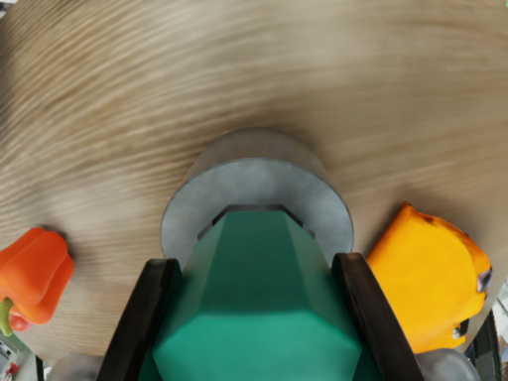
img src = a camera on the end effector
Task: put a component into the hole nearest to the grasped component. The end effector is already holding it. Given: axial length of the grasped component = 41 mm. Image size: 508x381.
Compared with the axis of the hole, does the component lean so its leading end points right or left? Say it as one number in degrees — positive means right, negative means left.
-0.9

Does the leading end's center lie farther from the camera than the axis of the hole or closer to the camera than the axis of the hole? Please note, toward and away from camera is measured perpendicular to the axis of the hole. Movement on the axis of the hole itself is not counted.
Closer

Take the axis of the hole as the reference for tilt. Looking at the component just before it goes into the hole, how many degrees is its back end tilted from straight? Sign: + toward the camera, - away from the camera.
+10.2°

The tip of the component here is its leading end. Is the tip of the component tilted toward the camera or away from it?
away
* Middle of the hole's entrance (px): (256, 254)
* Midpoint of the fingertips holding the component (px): (256, 286)
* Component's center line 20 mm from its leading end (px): (257, 312)
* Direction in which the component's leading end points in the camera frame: [0.01, -0.27, 0.96]
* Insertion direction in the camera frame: [0.02, -0.43, 0.90]

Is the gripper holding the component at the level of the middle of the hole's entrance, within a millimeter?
No
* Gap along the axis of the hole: 0.84 cm
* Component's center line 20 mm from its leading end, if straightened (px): (255, 322)
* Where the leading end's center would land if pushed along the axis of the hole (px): (257, 250)
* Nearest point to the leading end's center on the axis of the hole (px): (256, 271)
